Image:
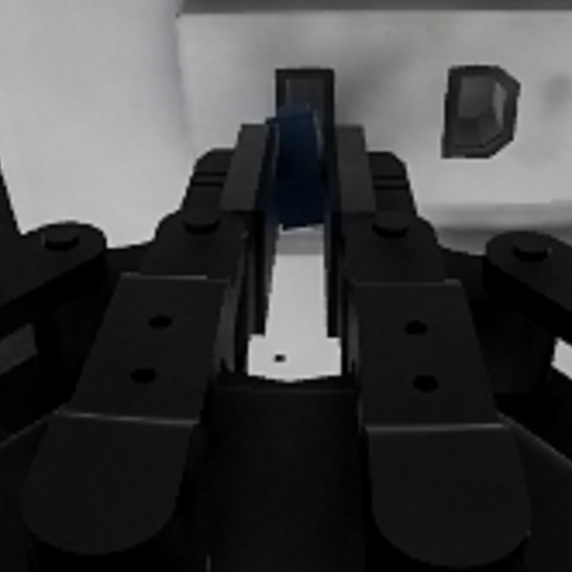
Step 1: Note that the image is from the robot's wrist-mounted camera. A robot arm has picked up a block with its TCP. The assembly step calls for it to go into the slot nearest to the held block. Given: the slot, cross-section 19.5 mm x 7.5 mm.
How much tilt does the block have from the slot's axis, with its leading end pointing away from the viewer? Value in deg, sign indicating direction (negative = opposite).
15
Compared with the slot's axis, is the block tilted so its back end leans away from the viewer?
No
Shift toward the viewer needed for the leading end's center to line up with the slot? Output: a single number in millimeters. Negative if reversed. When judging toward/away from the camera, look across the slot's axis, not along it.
0
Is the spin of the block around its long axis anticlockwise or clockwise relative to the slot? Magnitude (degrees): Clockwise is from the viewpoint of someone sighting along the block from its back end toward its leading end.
Anticlockwise, 11°
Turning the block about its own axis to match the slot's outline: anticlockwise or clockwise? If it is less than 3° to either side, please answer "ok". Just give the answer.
Clockwise
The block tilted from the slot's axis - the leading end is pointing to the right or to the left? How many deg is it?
0°
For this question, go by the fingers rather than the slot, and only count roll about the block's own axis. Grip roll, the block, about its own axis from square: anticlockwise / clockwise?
Anticlockwise
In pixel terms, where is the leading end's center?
[302, 146]
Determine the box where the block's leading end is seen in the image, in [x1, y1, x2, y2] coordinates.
[276, 100, 328, 189]
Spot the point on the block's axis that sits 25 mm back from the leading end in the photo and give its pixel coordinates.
[300, 199]
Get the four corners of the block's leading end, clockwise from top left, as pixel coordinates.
[276, 107], [308, 100], [328, 183], [296, 189]
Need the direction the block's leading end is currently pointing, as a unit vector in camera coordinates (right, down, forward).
[0.04, -0.33, 0.94]
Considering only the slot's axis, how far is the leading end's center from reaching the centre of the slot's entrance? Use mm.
10 mm
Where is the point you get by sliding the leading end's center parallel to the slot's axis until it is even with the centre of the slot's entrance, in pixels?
[303, 117]
